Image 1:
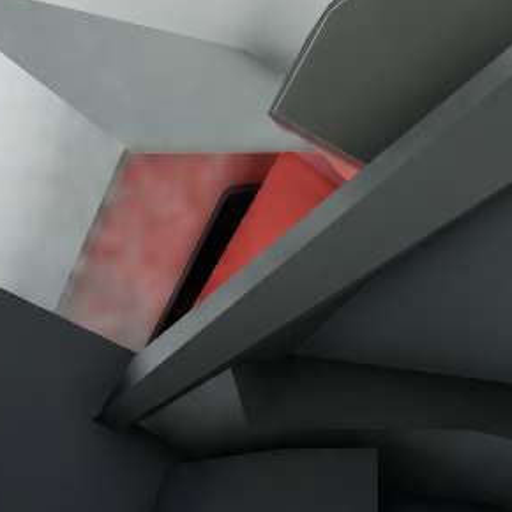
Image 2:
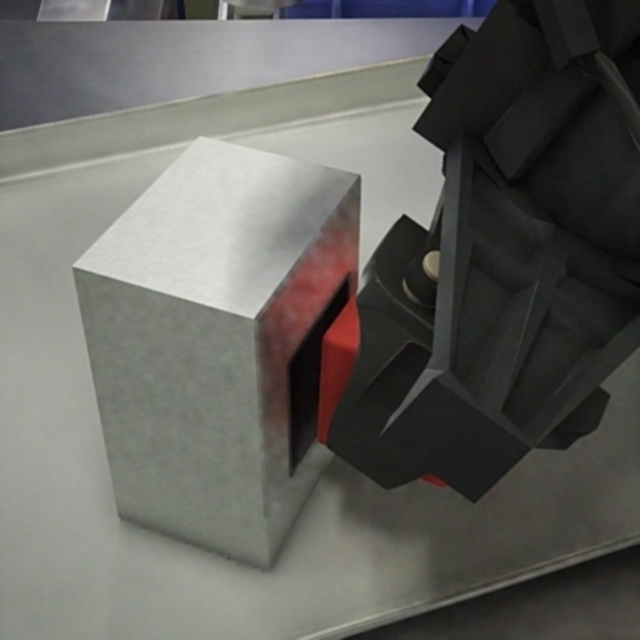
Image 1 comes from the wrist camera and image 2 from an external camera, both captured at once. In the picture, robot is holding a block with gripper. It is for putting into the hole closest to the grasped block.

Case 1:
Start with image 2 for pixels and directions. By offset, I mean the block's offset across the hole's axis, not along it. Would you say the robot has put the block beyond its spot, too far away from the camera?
Yes
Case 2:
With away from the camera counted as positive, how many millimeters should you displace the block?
-8 mm
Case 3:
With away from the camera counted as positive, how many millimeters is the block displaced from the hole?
8 mm
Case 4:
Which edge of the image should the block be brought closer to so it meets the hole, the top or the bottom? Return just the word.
bottom
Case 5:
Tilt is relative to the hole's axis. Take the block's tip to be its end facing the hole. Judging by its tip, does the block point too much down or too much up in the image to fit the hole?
up
